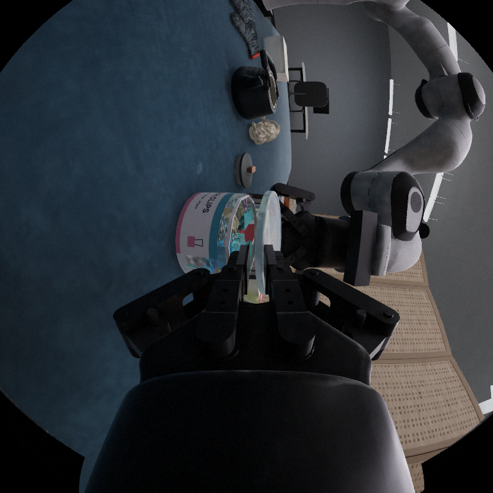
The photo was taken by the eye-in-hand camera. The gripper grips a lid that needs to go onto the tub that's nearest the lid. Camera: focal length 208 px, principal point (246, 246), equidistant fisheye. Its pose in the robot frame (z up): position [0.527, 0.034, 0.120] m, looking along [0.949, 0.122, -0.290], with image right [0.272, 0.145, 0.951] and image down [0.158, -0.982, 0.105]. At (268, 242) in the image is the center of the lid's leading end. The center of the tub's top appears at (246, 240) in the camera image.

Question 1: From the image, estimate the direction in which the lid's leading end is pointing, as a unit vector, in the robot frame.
[0.01, -0.05, -1.00]
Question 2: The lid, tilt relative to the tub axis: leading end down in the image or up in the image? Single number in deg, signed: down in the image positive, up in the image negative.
3
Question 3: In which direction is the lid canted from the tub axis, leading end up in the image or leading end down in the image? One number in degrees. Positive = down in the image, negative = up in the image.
3
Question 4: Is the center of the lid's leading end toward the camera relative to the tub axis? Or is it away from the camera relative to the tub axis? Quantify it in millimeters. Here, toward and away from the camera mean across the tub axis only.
Unclear from this view: somewhere between 14.0 mm toward and 1.0 mm away. A closer look or another angle would help.
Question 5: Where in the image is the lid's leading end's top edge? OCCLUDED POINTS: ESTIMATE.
(270, 192)
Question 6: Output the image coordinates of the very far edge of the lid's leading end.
(276, 243)
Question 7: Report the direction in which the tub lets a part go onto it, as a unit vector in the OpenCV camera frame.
[-0.95, -0.10, 0.29]
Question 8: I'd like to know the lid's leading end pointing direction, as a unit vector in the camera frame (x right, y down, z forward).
[-0.95, -0.05, 0.30]
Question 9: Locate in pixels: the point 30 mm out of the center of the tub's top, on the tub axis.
(274, 243)
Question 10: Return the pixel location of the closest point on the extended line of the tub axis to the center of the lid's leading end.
(269, 243)
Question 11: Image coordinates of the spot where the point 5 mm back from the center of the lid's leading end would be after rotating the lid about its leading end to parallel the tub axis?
(273, 243)
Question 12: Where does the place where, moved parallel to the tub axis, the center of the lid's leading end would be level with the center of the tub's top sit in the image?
(244, 240)
